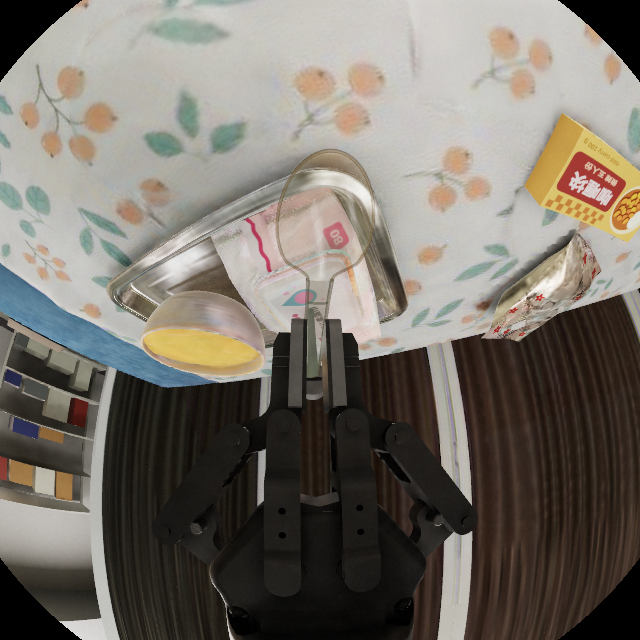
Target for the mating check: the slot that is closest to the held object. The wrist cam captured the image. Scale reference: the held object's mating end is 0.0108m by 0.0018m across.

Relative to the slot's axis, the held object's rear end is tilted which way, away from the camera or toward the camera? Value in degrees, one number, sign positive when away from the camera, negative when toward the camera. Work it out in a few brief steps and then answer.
If it were straight, the held object would be seen about 17° from end-on
It's seen about 24° from end-on
Its rear end leans 24 - 17 = 7° away from the camera, so its leading end points toward the camera
Answer: 7
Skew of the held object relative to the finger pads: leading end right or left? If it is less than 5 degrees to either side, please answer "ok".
ok
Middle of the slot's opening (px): [313, 378]
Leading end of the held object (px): [309, 377]
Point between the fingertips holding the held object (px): [315, 341]
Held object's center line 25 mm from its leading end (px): [311, 358]
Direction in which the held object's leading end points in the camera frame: [-0.07, 0.58, 0.81]
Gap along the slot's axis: 1.6 mm
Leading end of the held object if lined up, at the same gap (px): [313, 378]
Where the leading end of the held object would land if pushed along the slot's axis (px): [309, 378]
